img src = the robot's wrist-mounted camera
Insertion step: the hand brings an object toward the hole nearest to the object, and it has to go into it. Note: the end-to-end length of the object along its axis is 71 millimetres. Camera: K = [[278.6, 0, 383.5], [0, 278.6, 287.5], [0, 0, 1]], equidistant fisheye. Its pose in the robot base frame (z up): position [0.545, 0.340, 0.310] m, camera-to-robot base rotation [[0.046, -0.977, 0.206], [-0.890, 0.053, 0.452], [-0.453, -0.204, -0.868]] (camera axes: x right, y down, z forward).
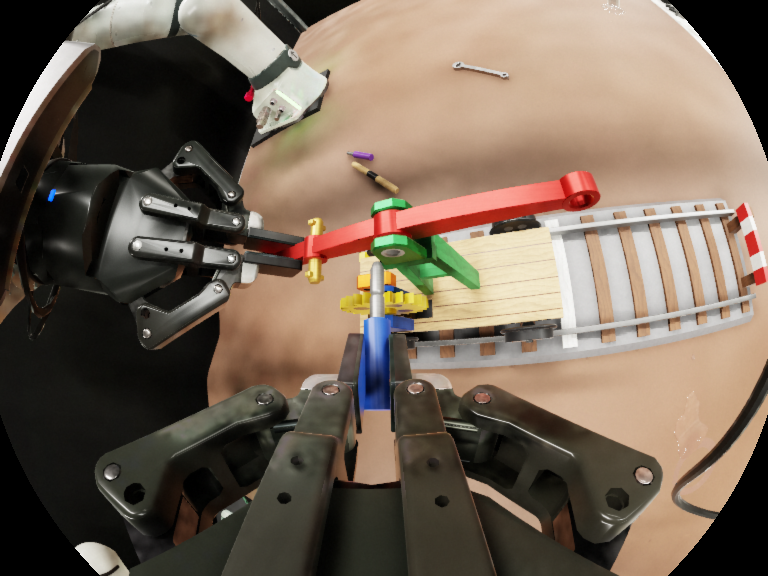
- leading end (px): [377, 263]
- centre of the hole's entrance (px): [392, 252]
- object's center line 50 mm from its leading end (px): [377, 361]
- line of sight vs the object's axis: 57°
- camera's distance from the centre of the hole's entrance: 14.1 cm
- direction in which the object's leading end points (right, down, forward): [-0.01, -0.89, 0.46]
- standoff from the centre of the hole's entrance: 4.6 mm
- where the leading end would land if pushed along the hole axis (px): [377, 255]
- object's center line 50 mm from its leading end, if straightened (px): [378, 363]
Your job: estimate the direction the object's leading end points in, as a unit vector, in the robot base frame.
[0.96, 0.17, -0.22]
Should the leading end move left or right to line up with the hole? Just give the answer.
right
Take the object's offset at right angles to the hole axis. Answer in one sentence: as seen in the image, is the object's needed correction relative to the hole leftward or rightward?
Its needed correction is rightward.
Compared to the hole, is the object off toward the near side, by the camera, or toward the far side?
Toward the far side, 2.8 mm.
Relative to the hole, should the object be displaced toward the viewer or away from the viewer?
Toward the viewer
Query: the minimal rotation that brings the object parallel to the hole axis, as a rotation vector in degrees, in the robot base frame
[1, -13, -6]
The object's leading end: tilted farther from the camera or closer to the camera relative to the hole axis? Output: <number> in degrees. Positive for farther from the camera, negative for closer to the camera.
14
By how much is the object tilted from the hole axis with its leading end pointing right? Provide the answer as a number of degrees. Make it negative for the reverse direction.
0
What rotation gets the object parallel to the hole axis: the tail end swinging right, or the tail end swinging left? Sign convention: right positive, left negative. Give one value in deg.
0
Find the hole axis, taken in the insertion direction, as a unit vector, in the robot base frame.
[1.00, 0.07, 0.01]
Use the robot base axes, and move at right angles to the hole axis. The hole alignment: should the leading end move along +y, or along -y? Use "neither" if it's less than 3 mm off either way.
-y
